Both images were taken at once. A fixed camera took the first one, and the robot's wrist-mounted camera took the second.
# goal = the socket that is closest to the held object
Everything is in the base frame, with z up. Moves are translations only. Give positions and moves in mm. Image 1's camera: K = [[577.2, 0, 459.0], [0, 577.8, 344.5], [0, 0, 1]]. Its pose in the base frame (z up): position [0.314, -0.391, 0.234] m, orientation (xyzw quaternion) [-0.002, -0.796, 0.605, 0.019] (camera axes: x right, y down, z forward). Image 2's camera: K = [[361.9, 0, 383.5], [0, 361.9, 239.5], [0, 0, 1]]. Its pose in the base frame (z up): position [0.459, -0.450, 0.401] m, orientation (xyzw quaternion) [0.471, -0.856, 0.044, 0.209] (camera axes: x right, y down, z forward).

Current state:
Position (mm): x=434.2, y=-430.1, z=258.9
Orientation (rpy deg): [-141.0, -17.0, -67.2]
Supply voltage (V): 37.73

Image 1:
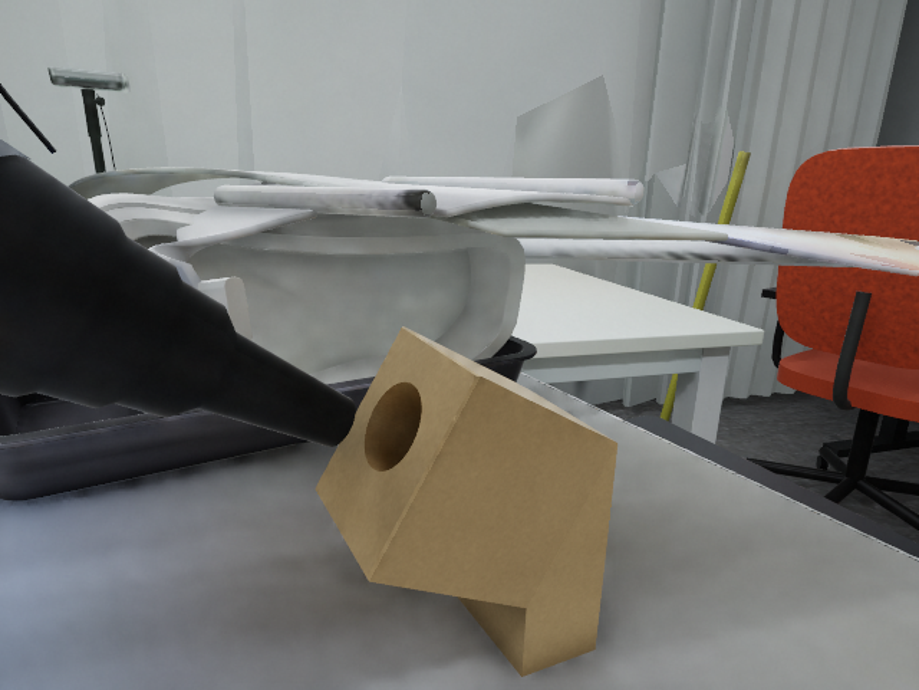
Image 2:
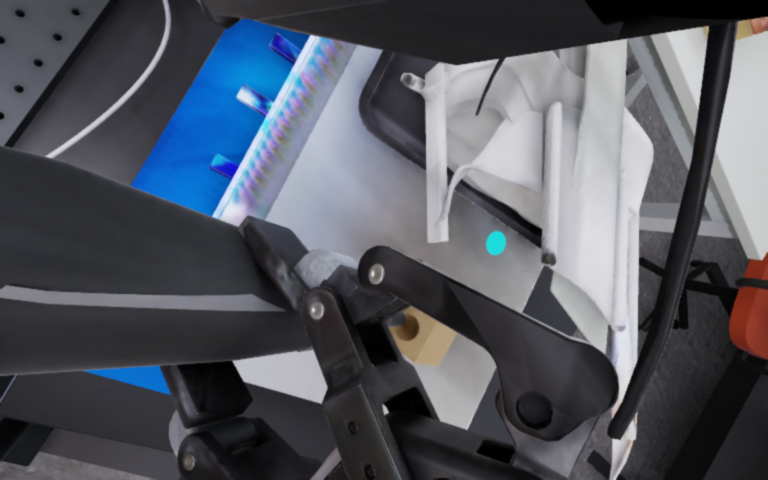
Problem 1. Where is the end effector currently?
x=434.2, y=-430.1, z=258.9
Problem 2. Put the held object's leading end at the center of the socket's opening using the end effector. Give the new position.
x=424.1, y=-431.9, z=257.5
